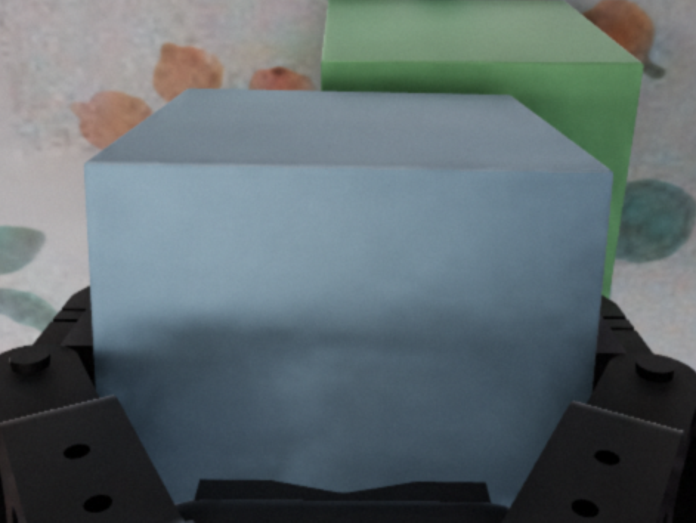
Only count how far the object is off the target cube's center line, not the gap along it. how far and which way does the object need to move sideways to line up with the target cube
29 mm right
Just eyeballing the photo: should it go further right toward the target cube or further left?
It should go further right.
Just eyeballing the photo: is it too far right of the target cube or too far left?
It's too far left.
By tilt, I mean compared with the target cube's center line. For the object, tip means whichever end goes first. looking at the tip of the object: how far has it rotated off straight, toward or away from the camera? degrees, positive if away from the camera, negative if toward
+8°
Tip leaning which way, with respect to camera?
Away from the camera.
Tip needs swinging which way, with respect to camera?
Toward the camera.
